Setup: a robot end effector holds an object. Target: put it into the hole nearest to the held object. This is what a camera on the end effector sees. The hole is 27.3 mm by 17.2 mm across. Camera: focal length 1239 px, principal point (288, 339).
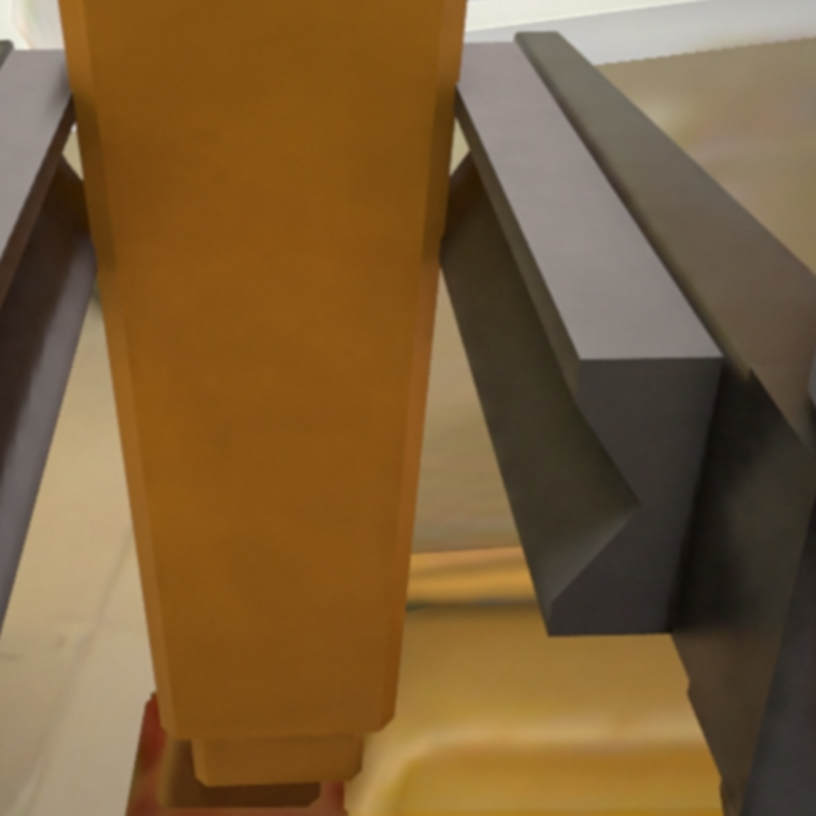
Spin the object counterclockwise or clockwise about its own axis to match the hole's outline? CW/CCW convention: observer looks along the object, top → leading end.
Clockwise

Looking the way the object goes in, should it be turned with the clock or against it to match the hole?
With it

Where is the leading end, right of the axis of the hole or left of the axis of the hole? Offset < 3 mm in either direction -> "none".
Right

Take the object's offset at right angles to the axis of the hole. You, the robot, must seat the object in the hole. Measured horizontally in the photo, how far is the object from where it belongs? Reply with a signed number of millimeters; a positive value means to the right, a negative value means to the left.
+7 mm

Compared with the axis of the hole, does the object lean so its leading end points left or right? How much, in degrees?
9° left

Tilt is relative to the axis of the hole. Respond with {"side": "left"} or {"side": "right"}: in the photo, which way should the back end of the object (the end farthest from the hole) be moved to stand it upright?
{"side": "left"}

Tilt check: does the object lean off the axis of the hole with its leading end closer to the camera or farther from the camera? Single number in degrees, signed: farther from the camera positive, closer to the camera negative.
4

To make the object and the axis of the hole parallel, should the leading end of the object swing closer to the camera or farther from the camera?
Closer
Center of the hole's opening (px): (241, 758)
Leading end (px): (277, 736)
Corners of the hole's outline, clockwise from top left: (168, 712), (326, 708), (320, 808), (152, 809)
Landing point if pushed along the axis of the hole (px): (283, 752)
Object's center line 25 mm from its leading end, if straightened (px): (246, 649)
